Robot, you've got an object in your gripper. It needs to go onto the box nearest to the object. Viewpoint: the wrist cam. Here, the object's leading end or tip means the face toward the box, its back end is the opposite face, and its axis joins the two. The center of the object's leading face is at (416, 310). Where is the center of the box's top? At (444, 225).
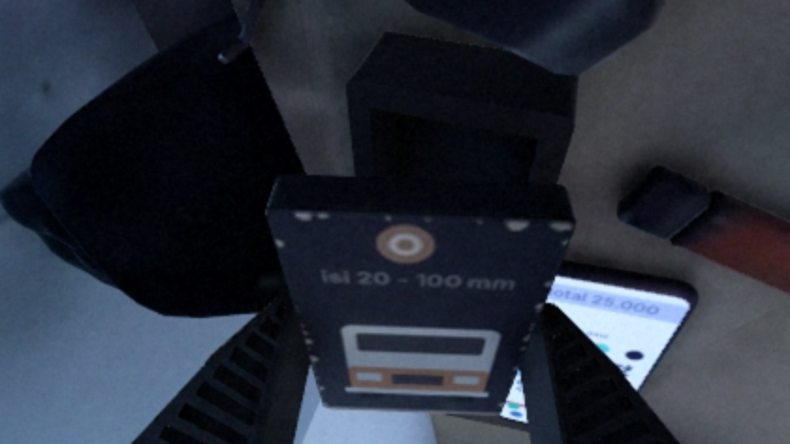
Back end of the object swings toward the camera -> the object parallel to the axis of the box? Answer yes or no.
no
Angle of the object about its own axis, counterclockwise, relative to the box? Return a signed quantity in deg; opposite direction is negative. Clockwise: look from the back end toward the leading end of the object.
-0.1
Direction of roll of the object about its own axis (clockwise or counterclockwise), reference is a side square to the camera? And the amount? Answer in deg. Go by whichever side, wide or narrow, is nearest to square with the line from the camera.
0.3 deg clockwise
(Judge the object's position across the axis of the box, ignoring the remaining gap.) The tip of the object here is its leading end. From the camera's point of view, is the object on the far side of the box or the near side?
The near side
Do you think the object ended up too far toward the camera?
Yes
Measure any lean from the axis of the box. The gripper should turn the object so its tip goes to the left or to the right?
So the tip goes to the right.
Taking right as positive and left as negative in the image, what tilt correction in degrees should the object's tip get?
13.7°
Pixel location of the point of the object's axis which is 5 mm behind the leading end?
(415, 326)
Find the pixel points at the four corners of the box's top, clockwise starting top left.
(343, 76), (580, 117), (511, 324), (365, 287)
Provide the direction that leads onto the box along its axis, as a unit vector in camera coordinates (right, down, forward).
[0.27, -0.71, 0.65]
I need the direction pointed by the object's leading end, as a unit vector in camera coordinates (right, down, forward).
[0.03, -0.73, 0.68]
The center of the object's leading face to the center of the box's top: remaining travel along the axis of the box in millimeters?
34.8 mm
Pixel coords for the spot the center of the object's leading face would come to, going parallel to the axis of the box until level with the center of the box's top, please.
(445, 220)
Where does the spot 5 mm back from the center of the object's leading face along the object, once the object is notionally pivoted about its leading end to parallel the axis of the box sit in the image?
(411, 325)
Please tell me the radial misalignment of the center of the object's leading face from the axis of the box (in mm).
2.5
